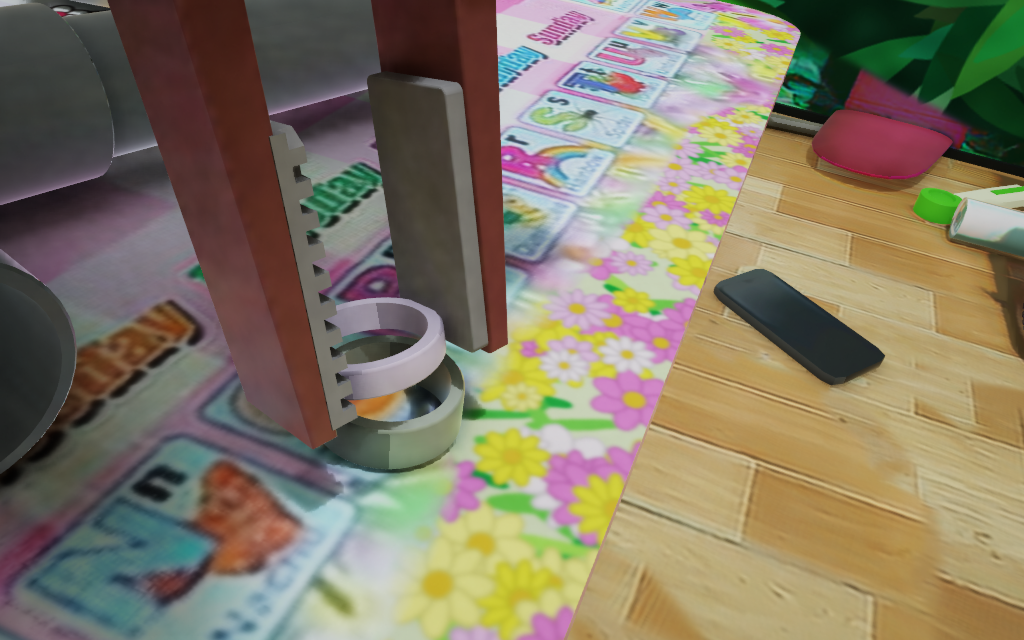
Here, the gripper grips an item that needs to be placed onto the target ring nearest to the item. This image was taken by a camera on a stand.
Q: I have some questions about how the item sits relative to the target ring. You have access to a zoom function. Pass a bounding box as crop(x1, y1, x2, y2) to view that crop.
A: crop(120, 130, 530, 540)
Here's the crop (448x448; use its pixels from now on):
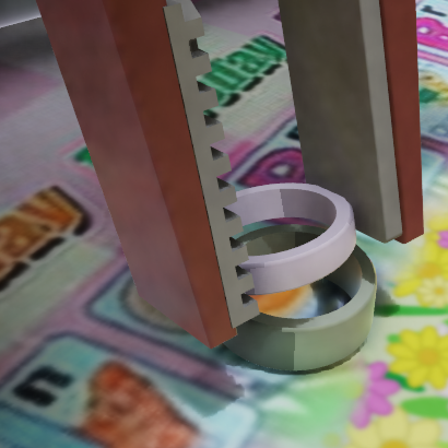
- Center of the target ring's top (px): (295, 272)
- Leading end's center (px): (272, 250)
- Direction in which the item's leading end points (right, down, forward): [0.08, 0.88, 0.46]
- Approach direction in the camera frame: [-0.13, 0.81, 0.58]
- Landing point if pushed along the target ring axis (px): (271, 281)

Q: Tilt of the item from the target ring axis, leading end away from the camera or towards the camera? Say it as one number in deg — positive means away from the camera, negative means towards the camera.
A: -9.1

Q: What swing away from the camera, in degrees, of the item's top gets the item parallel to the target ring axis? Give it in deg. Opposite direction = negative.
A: -9.1

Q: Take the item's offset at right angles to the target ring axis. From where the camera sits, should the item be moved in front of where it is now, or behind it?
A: behind

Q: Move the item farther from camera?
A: Yes

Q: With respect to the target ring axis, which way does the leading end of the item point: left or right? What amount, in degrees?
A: 10.8° right

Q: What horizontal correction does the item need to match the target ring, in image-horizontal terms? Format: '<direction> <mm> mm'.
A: right 3.4 mm

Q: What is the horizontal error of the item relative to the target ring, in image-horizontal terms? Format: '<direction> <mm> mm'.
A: left 3.4 mm
